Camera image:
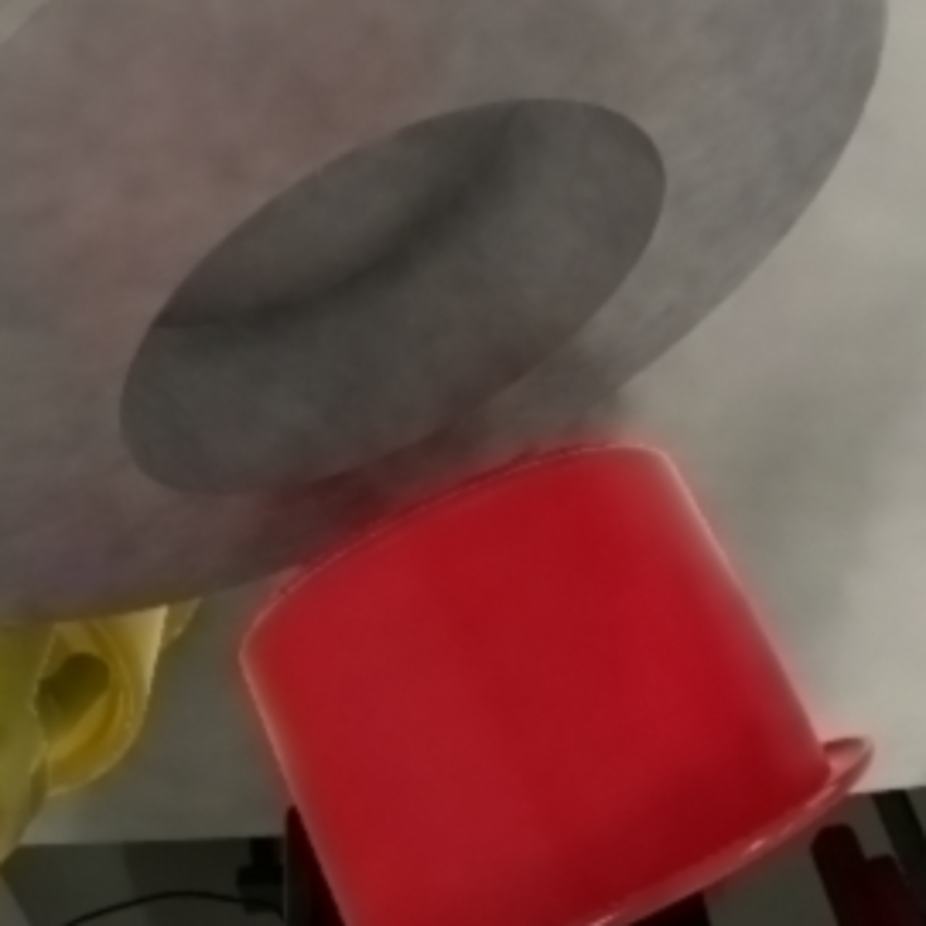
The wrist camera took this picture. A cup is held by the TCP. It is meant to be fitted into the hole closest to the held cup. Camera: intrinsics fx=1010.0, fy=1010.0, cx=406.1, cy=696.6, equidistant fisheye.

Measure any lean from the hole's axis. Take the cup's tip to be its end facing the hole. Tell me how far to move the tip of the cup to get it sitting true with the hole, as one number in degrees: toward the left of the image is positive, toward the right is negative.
4°
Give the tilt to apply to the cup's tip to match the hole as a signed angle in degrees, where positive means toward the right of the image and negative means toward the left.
-4°
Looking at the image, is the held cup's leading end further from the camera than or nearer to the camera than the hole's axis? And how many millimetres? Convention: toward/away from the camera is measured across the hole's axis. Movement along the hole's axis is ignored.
further, 26.9 mm
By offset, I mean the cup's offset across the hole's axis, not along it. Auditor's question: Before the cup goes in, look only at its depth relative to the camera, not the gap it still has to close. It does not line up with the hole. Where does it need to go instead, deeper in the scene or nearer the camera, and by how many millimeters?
Nearer the camera, 26.9 mm
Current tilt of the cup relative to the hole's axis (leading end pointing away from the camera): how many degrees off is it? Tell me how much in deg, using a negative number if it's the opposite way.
-1
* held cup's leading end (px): (451, 550)
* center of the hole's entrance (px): (407, 325)
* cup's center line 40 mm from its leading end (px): (592, 854)
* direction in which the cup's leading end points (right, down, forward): [-0.41, -0.90, 0.11]
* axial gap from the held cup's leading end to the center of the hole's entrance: 15.5 mm
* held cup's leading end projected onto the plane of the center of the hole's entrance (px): (391, 446)
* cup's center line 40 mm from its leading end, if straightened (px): (612, 845)
